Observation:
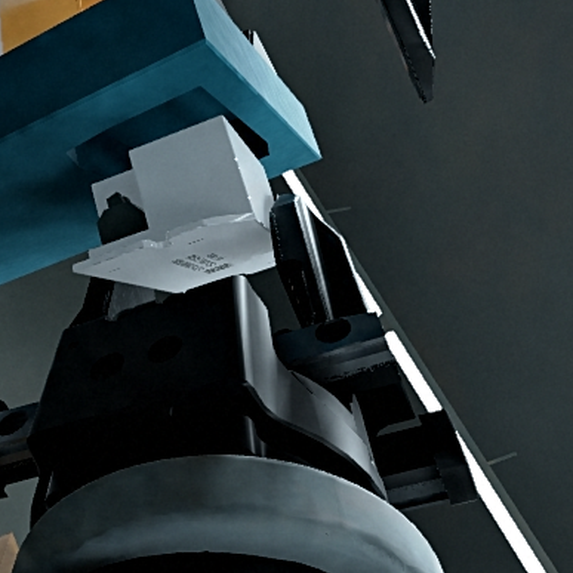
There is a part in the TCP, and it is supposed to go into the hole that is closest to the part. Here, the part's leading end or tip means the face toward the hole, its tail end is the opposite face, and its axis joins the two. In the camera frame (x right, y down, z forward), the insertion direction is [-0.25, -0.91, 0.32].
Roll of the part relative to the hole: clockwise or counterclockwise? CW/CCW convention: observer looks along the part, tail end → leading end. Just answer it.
clockwise
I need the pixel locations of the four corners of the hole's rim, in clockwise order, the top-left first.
(49, 155), (200, 85), (280, 153), (163, 200)
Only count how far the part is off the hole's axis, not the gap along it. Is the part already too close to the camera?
No
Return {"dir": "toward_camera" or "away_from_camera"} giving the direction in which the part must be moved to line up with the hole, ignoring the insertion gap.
{"dir": "toward_camera"}
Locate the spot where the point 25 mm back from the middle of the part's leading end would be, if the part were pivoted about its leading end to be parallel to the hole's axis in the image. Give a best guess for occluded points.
(207, 260)
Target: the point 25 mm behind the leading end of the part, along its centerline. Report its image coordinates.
(208, 260)
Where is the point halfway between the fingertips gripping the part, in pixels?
(213, 232)
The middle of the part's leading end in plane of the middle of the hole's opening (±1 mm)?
no
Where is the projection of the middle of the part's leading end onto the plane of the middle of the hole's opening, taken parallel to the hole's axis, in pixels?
(179, 162)
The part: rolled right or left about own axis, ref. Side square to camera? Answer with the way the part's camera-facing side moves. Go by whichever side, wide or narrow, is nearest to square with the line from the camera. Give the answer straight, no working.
left
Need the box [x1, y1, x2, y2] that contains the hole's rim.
[49, 85, 280, 200]
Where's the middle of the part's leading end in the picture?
(182, 174)
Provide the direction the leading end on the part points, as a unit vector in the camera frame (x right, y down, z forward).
[-0.26, -0.92, 0.30]
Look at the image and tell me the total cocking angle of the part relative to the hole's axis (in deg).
1 degree
